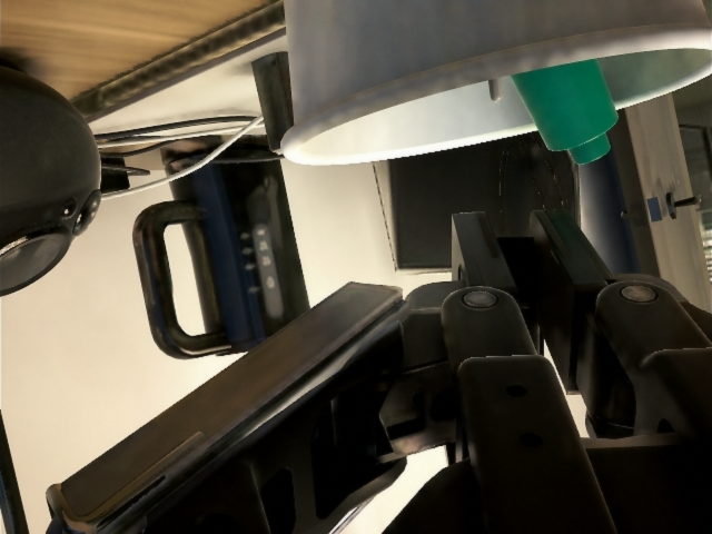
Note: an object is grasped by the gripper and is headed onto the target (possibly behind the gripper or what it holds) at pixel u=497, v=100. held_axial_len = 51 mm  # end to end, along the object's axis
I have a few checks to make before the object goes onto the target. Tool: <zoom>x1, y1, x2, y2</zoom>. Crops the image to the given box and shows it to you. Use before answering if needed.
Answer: <zoom>390, 50, 630, 290</zoom>
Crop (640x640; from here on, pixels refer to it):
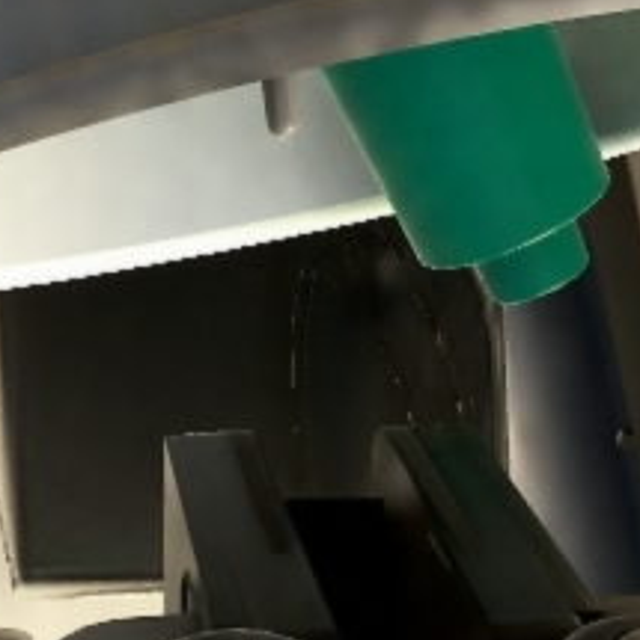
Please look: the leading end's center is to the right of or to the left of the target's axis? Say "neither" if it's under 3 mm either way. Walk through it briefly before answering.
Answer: Leading end at (312, 499), target at (286, 134)
Gap along the axis ≈ 28.0 mm
Pushed straight on, it lands at (236, 146)
Its miss has a component of 51.5 px left
Scale that way ≈ 13.22 px/mm
Offset = 51.5 / 13.22 = 3.9 mm
Answer: left
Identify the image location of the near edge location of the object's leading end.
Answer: (311, 500)
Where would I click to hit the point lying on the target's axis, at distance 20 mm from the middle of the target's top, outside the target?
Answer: (340, 387)
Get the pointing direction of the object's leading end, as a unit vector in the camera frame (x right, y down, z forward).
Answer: [-0.04, -1.00, -0.05]
